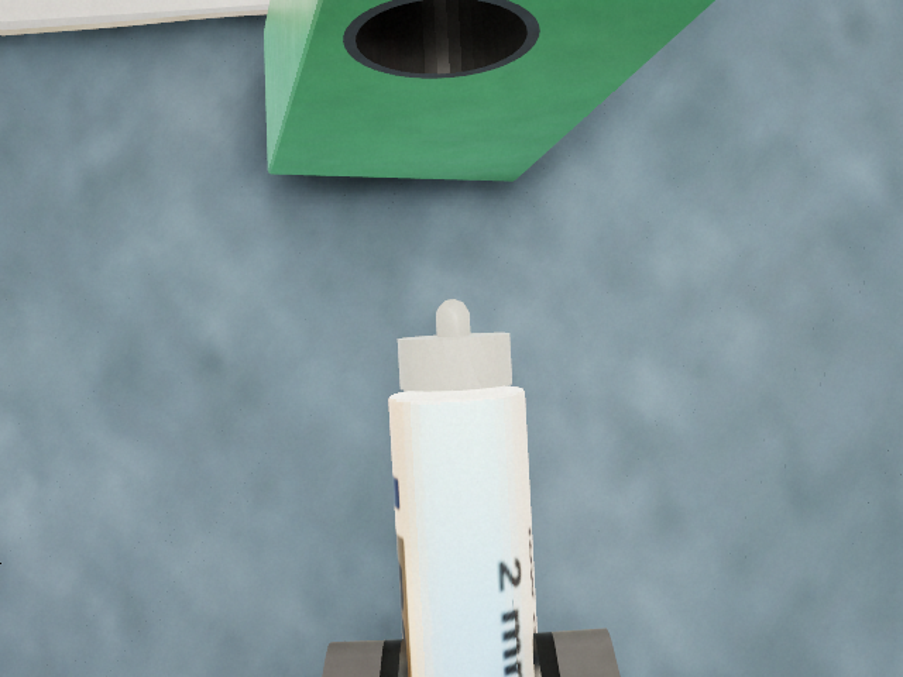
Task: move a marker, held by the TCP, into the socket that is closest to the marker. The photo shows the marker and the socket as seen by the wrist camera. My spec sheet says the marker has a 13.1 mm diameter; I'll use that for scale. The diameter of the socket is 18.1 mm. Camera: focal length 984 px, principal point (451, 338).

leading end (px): (451, 299)
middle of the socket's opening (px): (441, 39)
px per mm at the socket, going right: 9.5
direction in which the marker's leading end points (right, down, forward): [-0.05, -1.00, -0.04]
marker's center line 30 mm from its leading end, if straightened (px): (469, 619)
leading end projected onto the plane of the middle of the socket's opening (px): (436, 16)
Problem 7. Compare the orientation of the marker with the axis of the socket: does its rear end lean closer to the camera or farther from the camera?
farther
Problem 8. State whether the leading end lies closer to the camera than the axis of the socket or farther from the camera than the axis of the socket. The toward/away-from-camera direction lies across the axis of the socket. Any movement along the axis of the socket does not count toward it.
closer
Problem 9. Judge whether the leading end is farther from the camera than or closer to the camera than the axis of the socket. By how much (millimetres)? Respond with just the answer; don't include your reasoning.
closer, 5 mm
